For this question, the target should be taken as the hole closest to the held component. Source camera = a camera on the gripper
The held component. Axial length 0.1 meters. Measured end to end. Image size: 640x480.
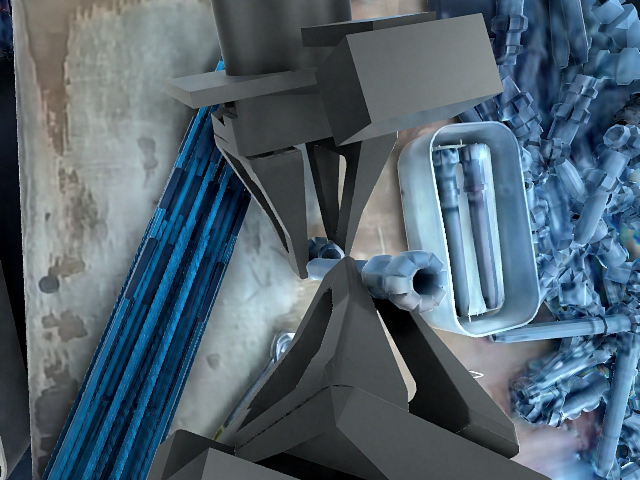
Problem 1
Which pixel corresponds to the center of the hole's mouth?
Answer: (331, 258)
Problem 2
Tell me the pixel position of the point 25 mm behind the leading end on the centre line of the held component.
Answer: (331, 269)
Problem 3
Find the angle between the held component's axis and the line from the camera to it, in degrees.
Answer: 18
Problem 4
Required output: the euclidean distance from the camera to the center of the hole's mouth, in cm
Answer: 23.2 cm
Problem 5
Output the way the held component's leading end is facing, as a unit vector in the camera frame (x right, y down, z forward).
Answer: [-0.33, 0.02, 0.94]
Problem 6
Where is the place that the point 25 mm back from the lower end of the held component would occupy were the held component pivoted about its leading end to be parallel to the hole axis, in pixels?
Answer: (331, 268)
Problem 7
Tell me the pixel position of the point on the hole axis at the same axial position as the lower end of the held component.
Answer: (332, 258)
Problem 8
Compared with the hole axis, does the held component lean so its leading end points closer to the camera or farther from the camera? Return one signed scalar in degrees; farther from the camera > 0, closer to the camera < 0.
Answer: 0
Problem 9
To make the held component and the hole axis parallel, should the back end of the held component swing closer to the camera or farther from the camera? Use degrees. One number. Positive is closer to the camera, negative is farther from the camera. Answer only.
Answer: 0
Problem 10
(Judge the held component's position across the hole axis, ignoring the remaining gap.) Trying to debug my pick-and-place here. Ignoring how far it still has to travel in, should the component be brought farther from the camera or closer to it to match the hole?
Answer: Farther
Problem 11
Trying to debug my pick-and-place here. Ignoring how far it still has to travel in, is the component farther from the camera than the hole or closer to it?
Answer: Closer
